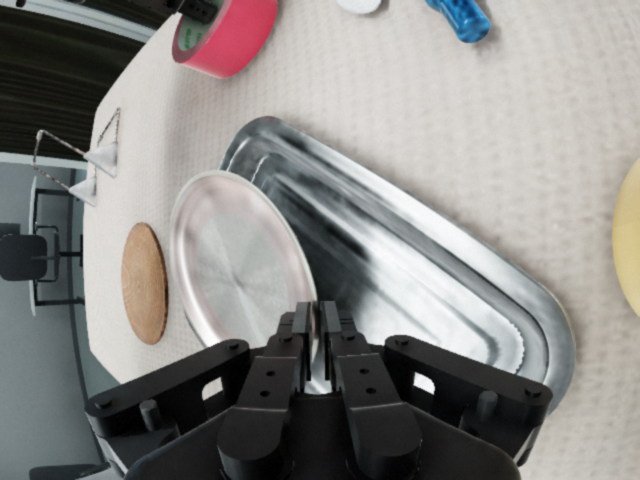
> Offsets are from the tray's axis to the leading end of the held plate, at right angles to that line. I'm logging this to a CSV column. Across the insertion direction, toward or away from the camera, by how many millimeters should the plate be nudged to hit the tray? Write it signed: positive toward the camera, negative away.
36
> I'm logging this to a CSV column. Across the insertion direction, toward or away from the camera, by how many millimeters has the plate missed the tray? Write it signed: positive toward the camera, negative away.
-36
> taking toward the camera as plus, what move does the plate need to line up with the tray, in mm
+36 mm
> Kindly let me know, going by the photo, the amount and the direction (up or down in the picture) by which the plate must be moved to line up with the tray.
Down, 31 mm
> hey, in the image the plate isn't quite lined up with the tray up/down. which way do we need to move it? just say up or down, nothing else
down
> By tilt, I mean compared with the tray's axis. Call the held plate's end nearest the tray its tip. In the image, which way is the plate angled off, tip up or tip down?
Tip up
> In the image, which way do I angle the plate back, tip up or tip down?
Tip down
